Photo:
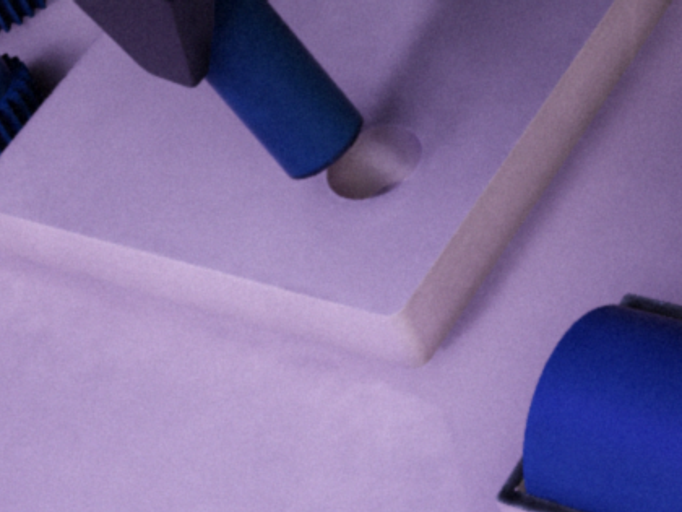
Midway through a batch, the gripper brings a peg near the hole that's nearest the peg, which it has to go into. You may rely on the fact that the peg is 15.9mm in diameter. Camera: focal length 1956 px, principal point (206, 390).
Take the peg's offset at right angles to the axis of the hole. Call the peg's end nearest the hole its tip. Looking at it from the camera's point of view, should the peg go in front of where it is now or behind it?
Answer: behind
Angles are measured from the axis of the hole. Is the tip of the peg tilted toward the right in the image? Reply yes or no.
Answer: yes
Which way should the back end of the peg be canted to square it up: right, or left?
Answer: It should be canted right.
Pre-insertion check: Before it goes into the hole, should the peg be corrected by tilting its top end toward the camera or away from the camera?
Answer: Its top end should be tilted 16.2° toward the camera.
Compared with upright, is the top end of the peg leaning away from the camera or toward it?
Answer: away
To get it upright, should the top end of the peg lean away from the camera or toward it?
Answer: toward
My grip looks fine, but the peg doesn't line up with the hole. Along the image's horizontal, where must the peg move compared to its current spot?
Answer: To the right of it.
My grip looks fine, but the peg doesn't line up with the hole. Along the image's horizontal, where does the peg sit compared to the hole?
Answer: To the left of it.
